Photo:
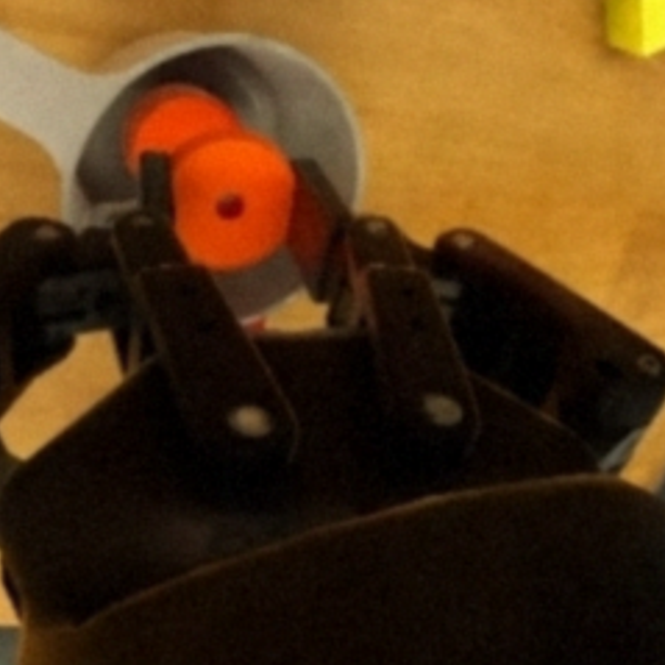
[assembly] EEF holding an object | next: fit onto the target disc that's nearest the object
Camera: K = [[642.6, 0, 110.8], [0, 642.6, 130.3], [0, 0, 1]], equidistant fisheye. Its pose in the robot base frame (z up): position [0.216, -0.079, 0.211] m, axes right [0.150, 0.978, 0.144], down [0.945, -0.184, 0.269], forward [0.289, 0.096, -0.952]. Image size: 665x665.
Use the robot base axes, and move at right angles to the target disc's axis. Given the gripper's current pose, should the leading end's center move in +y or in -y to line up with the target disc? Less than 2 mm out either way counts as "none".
none
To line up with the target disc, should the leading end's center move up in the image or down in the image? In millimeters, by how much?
0.0 mm
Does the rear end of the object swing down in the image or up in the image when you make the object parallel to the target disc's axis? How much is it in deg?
up, 5.4°
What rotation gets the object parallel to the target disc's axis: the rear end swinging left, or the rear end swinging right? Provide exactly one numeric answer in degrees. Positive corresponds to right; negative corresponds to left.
9.6
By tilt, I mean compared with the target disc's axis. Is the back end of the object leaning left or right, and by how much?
Left, 9.6°
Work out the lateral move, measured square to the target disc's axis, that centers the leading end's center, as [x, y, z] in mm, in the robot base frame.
[-0.1, -0.4, 0.0]
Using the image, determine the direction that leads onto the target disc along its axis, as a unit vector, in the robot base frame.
[0.00, 0.00, -1.00]
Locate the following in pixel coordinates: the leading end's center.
[223, 191]
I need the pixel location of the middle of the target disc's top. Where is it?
[189, 153]
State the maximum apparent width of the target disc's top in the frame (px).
118 px
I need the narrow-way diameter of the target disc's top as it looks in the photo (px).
107 px
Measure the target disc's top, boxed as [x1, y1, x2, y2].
[131, 95, 245, 208]
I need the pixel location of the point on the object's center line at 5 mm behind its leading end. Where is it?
[226, 200]
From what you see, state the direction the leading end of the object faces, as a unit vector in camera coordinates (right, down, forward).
[0.02, -0.36, 0.93]
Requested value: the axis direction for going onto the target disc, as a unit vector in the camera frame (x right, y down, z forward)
[-0.14, -0.27, 0.95]
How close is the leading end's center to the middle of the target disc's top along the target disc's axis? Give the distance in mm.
34.1 mm
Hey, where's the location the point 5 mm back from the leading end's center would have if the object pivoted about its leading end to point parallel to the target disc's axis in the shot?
[229, 198]
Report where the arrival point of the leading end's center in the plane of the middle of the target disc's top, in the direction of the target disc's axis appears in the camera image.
[191, 153]
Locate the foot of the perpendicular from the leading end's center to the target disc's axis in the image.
[222, 191]
